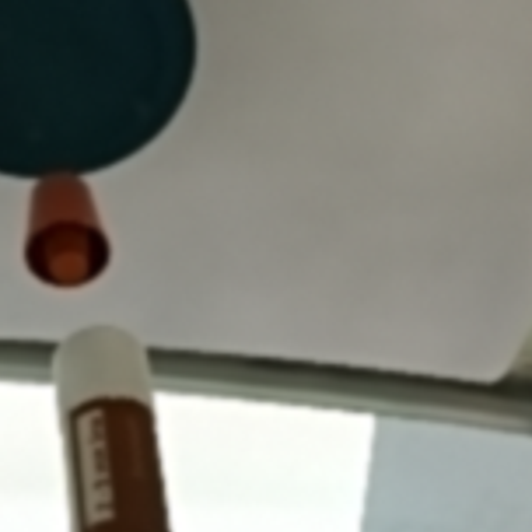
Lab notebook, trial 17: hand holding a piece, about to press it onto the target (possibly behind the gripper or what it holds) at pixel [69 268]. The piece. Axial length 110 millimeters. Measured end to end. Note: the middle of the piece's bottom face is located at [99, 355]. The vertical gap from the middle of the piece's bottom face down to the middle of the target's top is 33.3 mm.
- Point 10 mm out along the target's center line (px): [72, 297]
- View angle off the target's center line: 37°
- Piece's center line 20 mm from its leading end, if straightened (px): [108, 431]
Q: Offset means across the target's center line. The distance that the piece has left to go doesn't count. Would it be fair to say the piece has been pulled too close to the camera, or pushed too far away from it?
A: pulled
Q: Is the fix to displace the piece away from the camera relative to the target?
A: Yes
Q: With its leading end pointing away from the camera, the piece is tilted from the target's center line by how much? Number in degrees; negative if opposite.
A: -8
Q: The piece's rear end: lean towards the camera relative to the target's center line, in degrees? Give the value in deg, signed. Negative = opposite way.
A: -8
